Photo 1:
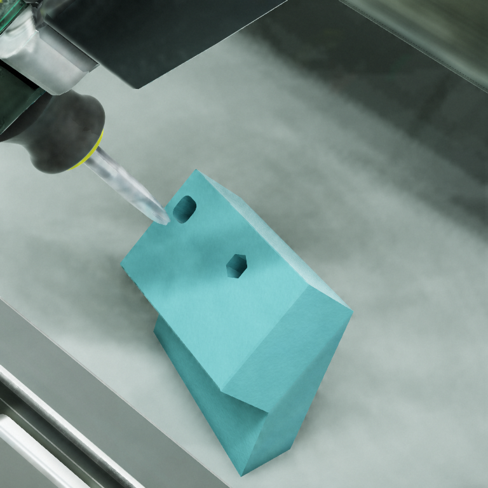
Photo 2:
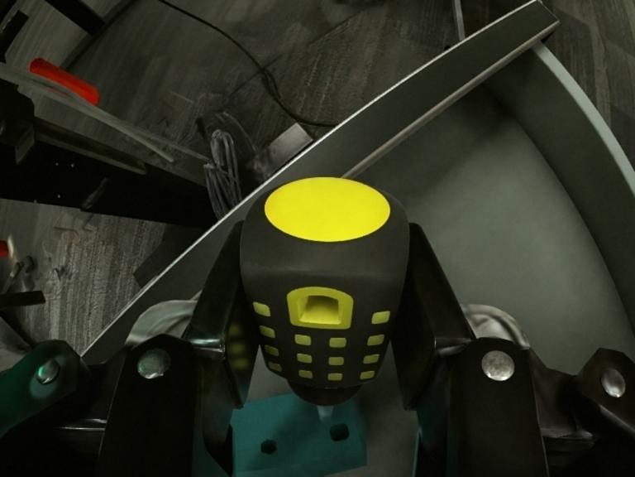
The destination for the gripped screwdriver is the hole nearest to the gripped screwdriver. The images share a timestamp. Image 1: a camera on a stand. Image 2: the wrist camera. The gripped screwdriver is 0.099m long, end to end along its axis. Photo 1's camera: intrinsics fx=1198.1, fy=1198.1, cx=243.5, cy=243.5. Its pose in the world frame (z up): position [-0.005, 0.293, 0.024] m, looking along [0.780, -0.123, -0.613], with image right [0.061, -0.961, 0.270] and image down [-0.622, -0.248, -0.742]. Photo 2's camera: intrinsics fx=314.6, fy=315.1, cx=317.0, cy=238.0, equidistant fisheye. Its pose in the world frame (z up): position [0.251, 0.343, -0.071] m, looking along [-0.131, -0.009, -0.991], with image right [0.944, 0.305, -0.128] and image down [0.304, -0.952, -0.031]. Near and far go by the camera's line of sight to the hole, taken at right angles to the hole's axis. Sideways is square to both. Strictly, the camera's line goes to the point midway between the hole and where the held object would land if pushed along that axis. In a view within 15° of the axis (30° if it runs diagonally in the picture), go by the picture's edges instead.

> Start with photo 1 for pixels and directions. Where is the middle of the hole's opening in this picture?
[184, 209]
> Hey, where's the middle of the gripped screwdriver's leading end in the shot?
[167, 221]
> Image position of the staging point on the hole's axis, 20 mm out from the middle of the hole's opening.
[138, 181]
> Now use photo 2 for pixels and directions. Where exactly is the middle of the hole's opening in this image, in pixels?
[339, 432]
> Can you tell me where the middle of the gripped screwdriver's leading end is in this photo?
[324, 418]
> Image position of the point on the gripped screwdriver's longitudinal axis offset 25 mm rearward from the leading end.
[325, 393]
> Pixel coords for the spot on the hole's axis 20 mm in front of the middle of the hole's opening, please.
[331, 411]
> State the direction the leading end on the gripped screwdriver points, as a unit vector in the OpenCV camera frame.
[0.01, 0.80, 0.60]
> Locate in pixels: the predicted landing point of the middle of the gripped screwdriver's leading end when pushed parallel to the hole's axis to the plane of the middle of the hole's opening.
[327, 425]
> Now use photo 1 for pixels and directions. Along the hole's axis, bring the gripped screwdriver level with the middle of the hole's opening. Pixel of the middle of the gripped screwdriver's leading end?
[181, 229]
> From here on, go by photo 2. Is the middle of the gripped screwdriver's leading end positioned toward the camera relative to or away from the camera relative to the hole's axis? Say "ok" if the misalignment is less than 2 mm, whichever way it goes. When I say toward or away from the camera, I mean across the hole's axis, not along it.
away
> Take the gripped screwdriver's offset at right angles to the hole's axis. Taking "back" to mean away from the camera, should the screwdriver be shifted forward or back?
forward
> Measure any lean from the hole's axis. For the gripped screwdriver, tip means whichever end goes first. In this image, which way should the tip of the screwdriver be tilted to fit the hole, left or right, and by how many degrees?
Right, 8 degrees
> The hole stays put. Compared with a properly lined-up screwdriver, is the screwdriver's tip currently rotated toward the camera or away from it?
The tip is rotated 9° away from the camera.
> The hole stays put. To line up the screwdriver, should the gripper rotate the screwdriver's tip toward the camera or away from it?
Rotate the tip 9° toward the camera.
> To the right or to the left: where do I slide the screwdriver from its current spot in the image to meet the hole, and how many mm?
To the right, 3 mm
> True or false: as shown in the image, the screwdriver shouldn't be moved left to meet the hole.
True
